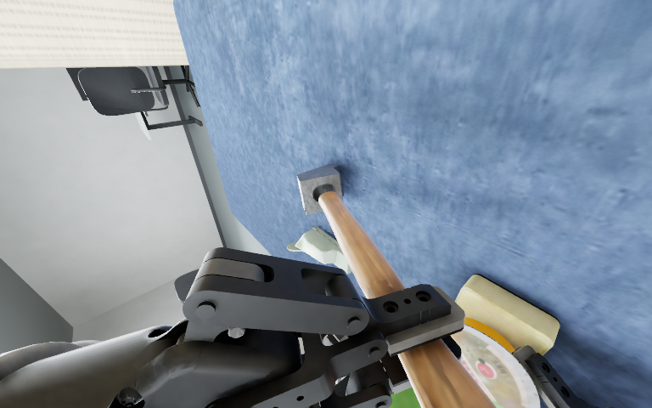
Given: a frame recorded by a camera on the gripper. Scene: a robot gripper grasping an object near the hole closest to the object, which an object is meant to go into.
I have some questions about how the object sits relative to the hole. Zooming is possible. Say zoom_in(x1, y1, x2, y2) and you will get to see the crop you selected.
zoom_in(280, 150, 380, 250)
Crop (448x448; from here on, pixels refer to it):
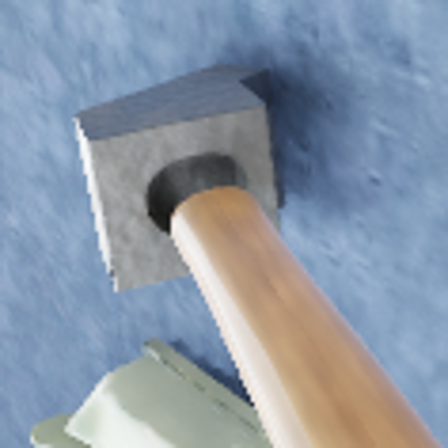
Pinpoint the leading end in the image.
[215, 220]
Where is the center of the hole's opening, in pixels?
[198, 195]
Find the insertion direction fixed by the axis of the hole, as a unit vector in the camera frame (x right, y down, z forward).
[-0.22, -0.35, 0.91]
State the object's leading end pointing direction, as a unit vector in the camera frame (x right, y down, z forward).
[-0.18, -0.34, 0.92]
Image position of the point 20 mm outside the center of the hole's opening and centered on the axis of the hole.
[212, 216]
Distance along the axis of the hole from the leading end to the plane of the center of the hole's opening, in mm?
Unclear from this far: about 3 to 36 mm. A closer look would help.
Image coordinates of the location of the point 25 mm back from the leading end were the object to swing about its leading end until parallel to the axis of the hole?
[236, 251]
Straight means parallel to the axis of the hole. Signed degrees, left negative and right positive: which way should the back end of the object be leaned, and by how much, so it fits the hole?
+2°
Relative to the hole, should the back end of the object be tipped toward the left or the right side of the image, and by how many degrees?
Toward the right side, 2 degrees
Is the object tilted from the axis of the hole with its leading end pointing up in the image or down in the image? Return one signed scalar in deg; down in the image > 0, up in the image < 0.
1
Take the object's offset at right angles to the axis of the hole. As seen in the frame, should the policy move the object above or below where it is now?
Above
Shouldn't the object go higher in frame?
Yes
